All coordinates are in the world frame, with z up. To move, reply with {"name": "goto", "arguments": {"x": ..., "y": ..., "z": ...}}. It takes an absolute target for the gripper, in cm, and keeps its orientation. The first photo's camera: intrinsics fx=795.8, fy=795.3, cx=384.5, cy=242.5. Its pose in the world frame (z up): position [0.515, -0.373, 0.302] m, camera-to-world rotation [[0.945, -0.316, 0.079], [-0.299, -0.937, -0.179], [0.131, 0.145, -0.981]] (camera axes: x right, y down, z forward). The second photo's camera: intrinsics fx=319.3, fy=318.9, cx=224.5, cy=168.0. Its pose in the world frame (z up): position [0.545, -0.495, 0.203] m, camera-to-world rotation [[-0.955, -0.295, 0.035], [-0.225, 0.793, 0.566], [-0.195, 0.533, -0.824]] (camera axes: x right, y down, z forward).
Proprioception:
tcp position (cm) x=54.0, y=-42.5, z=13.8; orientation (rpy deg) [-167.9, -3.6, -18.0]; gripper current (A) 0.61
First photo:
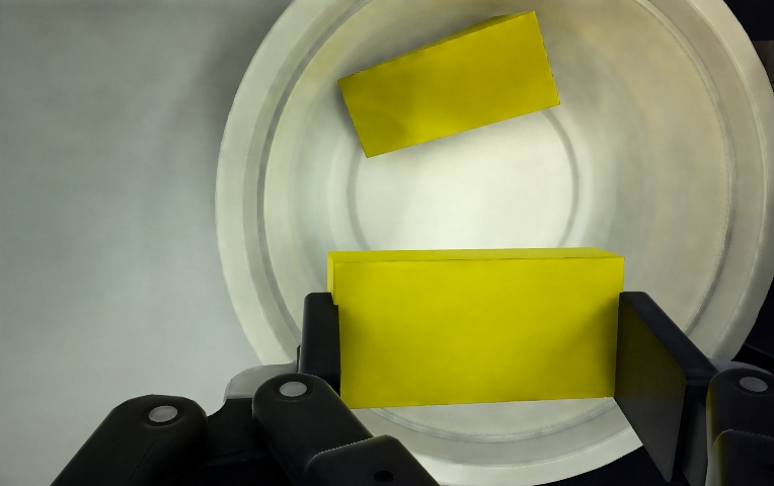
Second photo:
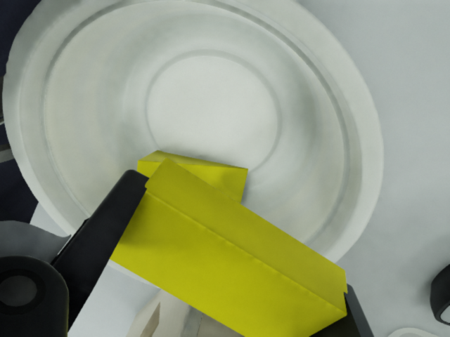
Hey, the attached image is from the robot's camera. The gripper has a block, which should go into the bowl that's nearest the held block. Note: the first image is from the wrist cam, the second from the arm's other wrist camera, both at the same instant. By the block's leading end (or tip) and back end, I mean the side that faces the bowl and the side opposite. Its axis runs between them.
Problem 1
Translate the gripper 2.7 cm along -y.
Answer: {"name": "goto", "arguments": {"x": 54.0, "y": -45.2, "z": 13.8}}

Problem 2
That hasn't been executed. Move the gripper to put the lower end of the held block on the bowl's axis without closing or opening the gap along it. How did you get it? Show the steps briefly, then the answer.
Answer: Now at x=54.0, y=-42.5, z=13.8
Move by x=2.6, y=1.2, z=0.0
x: 54.0 + 2.6 = 56.6
y: -42.5 + 1.2 = -41.3
z: 13.8 + 0.0 = 13.8
=> {"name": "goto", "arguments": {"x": 56.6, "y": -41.3, "z": 13.8}}
